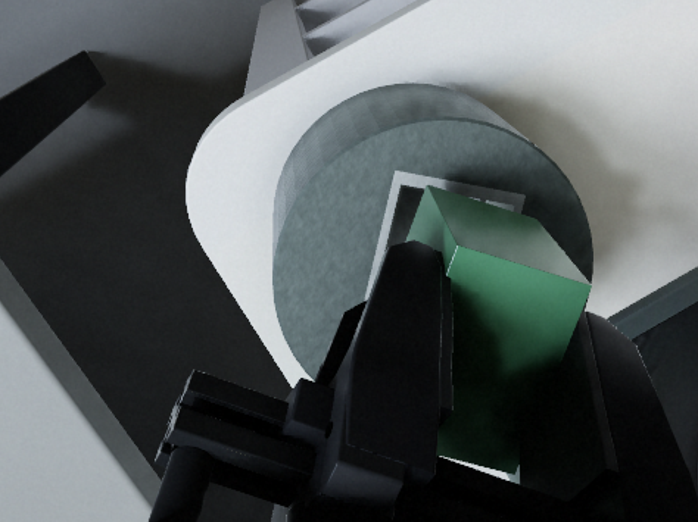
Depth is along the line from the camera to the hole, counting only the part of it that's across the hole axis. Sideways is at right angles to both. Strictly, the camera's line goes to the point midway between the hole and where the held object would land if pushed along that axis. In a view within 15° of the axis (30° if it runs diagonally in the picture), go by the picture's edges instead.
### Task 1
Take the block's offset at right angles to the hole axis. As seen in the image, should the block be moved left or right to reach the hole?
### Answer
Left
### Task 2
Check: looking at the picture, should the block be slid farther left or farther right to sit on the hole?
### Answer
Farther left
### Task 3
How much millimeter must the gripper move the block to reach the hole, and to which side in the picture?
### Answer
2.2 mm to the left
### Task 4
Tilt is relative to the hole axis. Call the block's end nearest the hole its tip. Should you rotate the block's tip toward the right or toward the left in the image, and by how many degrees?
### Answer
Toward the left, 2°
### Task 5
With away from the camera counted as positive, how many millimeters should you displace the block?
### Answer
2.1 mm
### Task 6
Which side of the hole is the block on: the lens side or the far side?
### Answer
the lens side
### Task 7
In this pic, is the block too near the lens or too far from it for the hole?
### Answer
Too near
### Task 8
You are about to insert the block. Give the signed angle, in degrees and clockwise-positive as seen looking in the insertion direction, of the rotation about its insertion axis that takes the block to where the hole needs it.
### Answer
-6°
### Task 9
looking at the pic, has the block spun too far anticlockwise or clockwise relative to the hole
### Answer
clockwise
